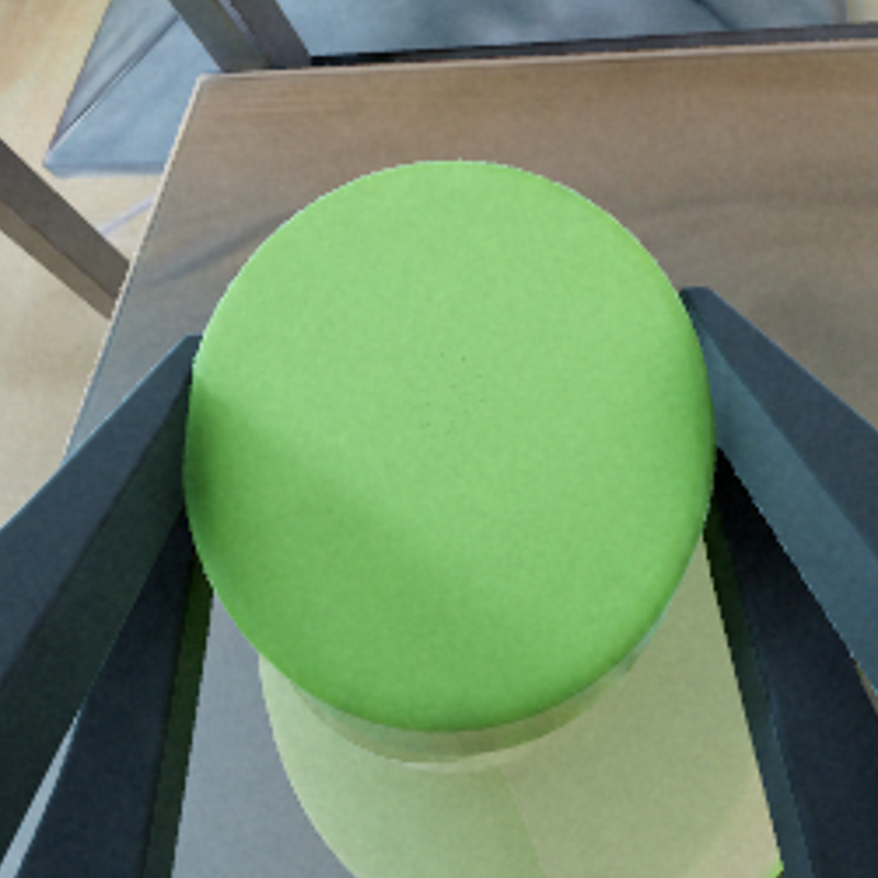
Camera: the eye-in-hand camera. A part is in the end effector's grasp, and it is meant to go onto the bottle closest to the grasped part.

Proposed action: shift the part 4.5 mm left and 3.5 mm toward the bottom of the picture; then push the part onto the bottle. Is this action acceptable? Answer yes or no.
No. Swing the part's tail end 12.2° left, pivoting on its leading end. Then make that move, and push it straight on.

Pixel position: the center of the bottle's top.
(431, 518)

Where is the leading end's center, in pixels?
(457, 463)

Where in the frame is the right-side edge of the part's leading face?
(687, 460)

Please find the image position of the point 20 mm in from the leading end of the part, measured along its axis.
(446, 400)

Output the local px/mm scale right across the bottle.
8.9

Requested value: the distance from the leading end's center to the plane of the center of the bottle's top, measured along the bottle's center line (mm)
6.2 mm

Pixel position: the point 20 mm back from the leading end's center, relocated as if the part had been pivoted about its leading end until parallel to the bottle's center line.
(400, 402)

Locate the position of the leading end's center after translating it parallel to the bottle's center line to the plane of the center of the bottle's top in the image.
(471, 479)
